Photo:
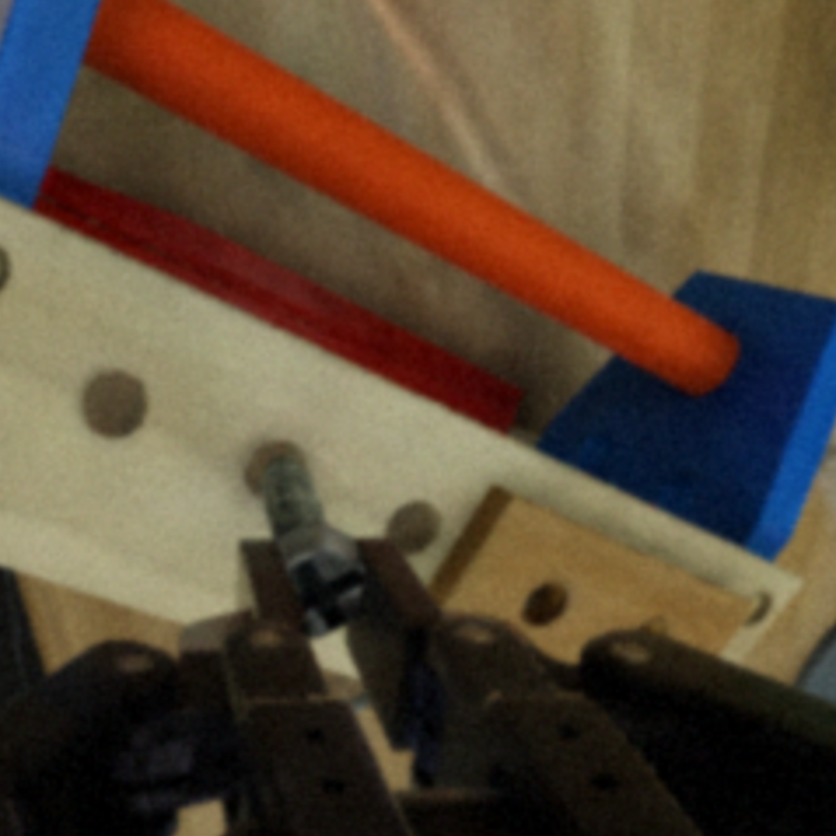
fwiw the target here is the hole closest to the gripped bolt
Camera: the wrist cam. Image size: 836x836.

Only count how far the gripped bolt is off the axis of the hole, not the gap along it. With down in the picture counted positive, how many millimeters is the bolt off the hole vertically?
-2.3 mm
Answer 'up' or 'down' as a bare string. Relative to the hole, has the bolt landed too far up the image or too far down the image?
up
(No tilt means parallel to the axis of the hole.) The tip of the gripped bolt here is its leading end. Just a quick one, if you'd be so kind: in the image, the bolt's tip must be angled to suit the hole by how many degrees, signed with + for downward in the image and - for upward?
+5°
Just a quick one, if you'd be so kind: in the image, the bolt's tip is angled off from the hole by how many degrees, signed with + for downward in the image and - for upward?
-5°
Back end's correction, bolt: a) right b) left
a
